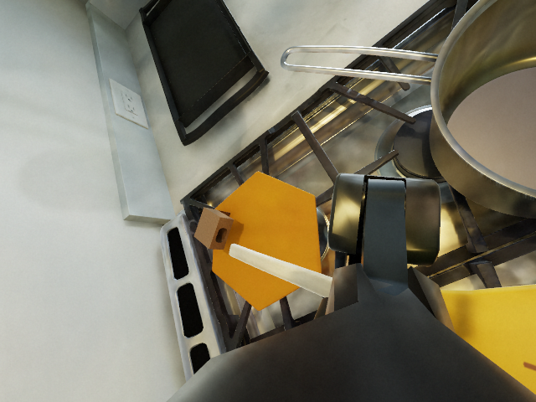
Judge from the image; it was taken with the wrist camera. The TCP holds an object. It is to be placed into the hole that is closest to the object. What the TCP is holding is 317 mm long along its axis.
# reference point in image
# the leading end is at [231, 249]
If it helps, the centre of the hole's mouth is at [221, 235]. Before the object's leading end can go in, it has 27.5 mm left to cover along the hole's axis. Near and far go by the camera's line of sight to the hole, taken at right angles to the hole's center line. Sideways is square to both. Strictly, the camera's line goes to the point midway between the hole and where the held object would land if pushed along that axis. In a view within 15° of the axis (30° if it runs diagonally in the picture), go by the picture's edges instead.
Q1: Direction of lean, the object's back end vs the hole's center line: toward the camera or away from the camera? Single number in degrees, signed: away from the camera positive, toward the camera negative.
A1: -11
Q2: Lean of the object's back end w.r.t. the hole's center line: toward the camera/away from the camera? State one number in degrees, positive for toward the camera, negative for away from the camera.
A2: 11
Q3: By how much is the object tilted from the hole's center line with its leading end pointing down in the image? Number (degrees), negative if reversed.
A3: 8
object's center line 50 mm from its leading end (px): [255, 258]
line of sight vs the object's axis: 33°
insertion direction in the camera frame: [-0.66, -0.26, 0.71]
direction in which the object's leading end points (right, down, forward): [-0.63, -0.04, 0.78]
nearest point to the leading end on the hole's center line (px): [233, 243]
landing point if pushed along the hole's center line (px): [219, 240]
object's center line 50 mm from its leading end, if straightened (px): [257, 268]
